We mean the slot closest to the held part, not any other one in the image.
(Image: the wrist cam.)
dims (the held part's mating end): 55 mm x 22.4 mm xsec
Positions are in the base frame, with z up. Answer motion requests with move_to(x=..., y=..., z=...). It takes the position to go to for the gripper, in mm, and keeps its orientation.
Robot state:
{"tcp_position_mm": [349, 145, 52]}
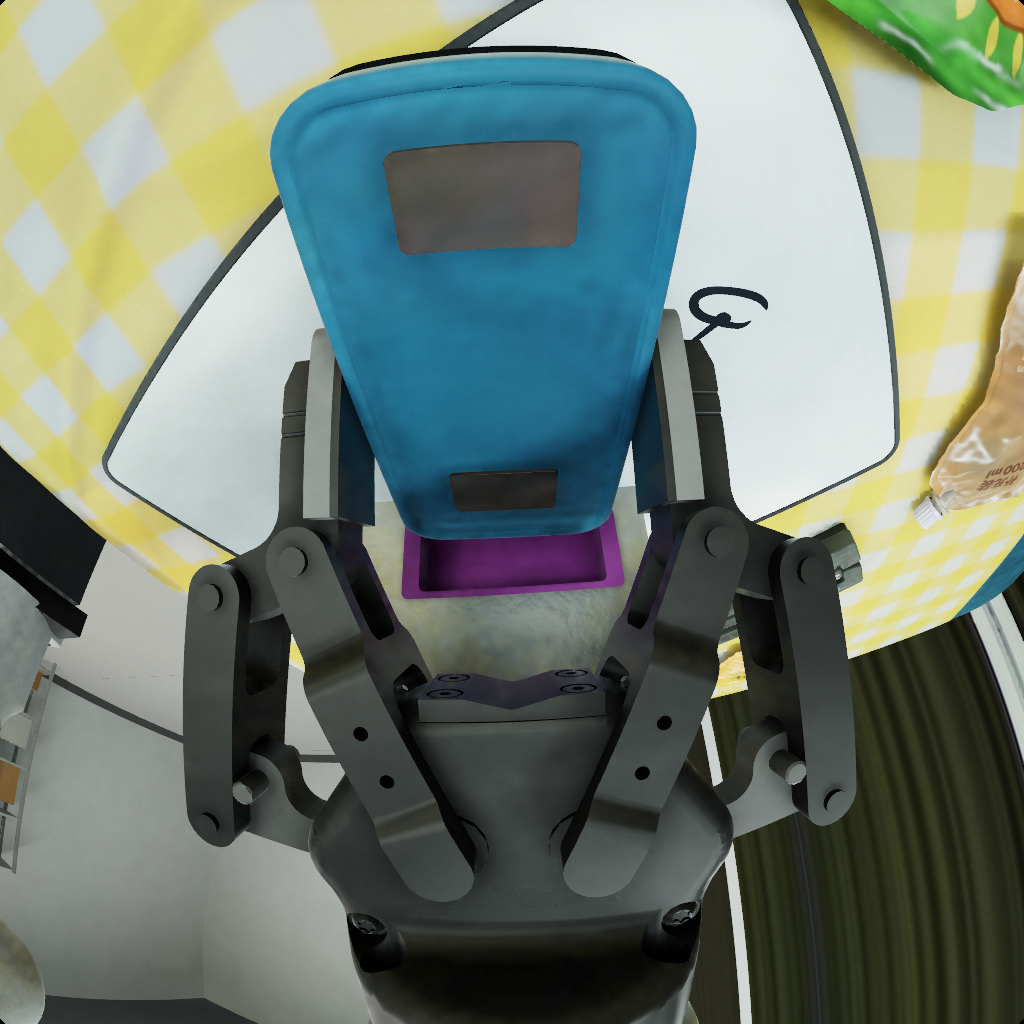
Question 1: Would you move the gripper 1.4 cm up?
move_to(x=349, y=145, z=66)
